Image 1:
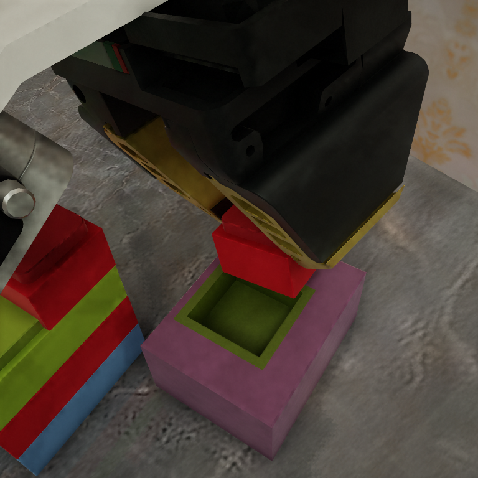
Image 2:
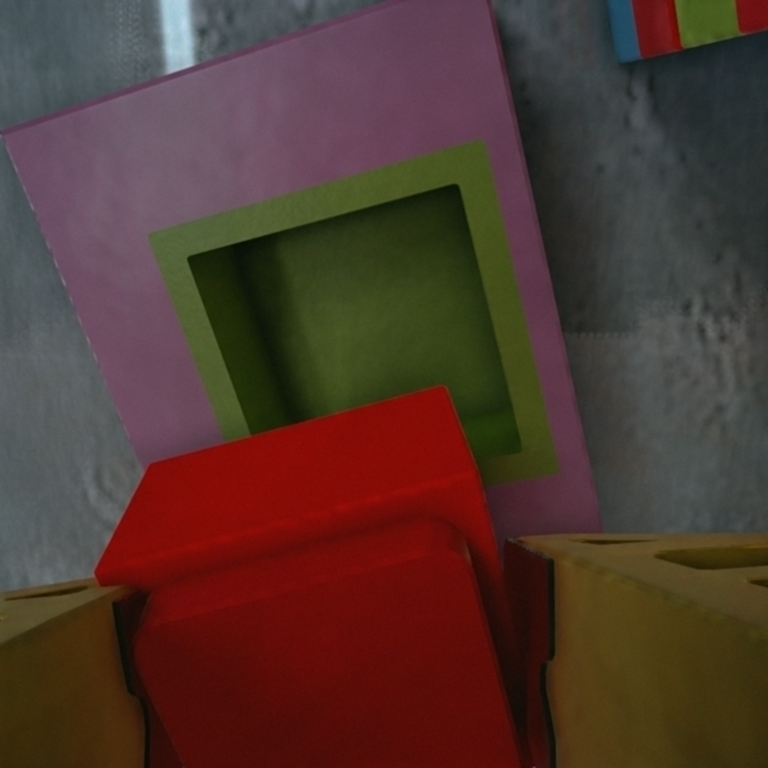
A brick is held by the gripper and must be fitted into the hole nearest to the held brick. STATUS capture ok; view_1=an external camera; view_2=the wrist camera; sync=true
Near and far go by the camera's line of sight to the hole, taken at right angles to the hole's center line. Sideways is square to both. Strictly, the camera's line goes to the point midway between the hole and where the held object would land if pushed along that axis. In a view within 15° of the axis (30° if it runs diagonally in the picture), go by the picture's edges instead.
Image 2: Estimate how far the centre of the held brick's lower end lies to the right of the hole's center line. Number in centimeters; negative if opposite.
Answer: 0.7
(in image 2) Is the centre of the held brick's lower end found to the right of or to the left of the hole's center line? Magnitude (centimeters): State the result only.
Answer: Right, 0.7 cm
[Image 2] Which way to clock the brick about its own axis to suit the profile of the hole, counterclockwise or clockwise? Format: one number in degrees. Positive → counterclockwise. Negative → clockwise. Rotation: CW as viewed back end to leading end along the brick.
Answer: 1.0
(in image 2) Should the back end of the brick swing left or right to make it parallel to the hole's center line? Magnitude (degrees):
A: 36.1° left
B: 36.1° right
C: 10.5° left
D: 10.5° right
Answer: C
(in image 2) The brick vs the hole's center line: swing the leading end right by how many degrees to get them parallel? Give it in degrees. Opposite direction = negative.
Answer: 10.5
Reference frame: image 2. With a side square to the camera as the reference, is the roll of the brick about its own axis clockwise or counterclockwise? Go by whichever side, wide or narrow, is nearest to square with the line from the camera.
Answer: Counterclockwise
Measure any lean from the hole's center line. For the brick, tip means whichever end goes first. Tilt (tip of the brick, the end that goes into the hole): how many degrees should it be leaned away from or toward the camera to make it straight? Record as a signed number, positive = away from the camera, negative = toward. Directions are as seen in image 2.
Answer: -4.9°
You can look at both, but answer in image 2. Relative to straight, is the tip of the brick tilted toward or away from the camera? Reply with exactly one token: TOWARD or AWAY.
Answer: AWAY
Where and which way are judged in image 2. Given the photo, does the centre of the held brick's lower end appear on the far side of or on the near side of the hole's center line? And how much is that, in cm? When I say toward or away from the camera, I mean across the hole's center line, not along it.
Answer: Far side, 1.7 cm
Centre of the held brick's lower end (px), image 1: (279, 257)
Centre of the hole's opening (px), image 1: (245, 304)
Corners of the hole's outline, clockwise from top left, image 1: (233, 259), (303, 292), (259, 357), (186, 316)
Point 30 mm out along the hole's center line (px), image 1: (242, 254)
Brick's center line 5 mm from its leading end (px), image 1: (277, 247)
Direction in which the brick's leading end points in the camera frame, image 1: [0.19, 0.75, 0.64]
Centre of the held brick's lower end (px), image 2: (338, 551)
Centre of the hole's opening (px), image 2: (357, 355)
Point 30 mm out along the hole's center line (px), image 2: (291, 476)
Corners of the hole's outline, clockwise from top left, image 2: (185, 256), (458, 182), (523, 452), (273, 498)
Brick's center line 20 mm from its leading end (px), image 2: (338, 683)
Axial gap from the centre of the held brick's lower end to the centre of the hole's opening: 1.4 cm
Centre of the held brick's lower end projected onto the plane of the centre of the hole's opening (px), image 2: (359, 490)
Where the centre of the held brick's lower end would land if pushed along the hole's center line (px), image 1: (279, 278)
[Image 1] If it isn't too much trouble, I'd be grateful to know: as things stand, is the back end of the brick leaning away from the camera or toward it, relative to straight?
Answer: Away
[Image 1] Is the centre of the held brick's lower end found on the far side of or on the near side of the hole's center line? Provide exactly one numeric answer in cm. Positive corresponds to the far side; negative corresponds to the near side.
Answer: 1.2
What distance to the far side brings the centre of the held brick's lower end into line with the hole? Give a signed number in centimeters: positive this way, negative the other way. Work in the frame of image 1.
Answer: -1.2
